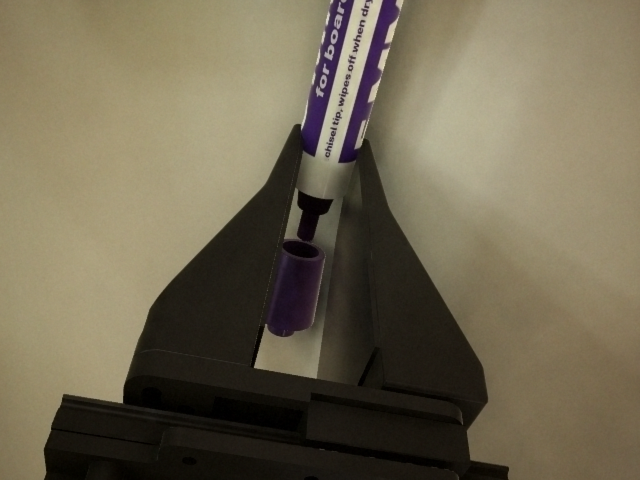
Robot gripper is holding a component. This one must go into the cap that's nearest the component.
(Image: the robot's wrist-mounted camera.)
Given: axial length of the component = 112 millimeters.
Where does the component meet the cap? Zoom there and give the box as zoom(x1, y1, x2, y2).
zoom(190, 110, 380, 300)
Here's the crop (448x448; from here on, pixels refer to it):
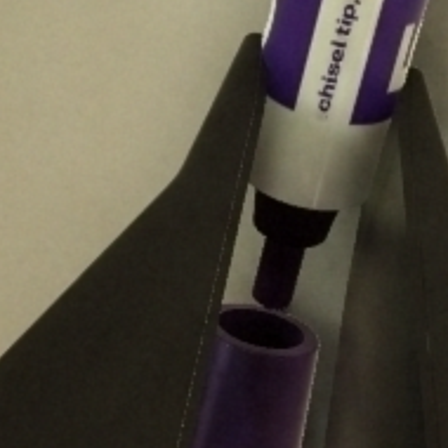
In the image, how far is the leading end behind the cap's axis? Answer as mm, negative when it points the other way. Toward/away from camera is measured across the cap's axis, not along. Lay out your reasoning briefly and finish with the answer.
Leading end at (268, 310), cap at (260, 328)
Gap along the axis ≈ 4.0 mm
Pushed straight in, it lands at (260, 339)
Its miss has a component of 10.4 px toward the viewer
Scale that way ≈ 3.18 px/mm
Offset = 10.4 / 3.18 = 3.3 mm
So: -3.3
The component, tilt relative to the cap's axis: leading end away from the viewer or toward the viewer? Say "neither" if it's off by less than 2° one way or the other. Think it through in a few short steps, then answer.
If it were straight, the component would be seen about 68° from end-on
It's seen about 58° from end-on
Its tail end leans 68 - 58 = 10° toward the viewer, so its leading end points away from the viewer
So: away
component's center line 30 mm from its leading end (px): (325, 91)
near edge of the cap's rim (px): (256, 345)
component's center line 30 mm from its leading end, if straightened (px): (326, 77)
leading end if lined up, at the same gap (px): (268, 299)
